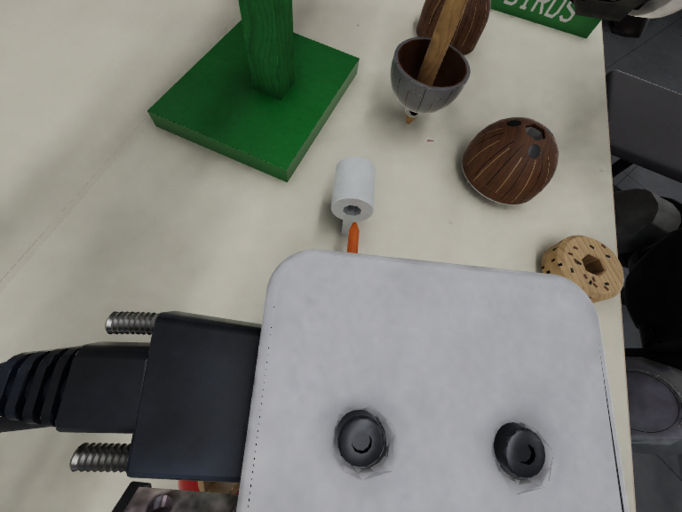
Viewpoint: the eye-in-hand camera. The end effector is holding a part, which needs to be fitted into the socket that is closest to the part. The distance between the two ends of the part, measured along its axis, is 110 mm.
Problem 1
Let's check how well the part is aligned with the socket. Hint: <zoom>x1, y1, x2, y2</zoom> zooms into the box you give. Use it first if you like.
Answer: <zoom>310, 180, 410, 280</zoom>
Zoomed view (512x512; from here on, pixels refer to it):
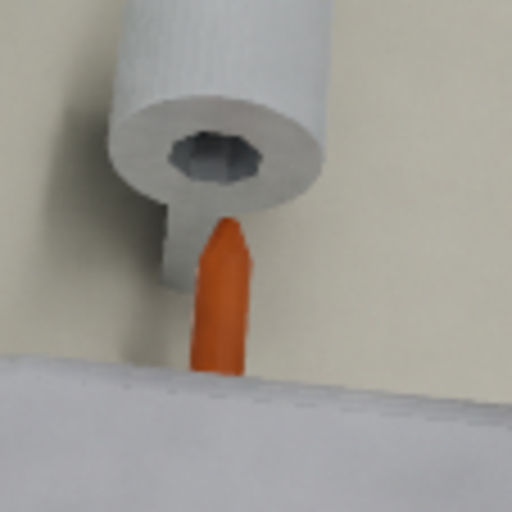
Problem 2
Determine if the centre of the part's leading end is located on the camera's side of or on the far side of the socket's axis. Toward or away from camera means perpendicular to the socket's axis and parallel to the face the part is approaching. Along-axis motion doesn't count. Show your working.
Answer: Leading end at (228,222), socket at (215,158)
Gap along the axis ≈ 8.0 mm
Pushed straight in, it lands at (232,167)
Its miss has a component of 7.8 px away from the camera
Scale that way ≈ 4.31 px/mm
Offset = 7.8 / 4.31 = 1.8 mm
=> Far side
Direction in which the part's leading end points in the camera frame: [0.09, -0.91, 0.40]
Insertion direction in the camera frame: [0.09, -0.91, 0.41]
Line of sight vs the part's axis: 60°
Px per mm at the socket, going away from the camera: 4.3
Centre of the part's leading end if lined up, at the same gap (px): (210,213)
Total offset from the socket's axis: 2.9 mm
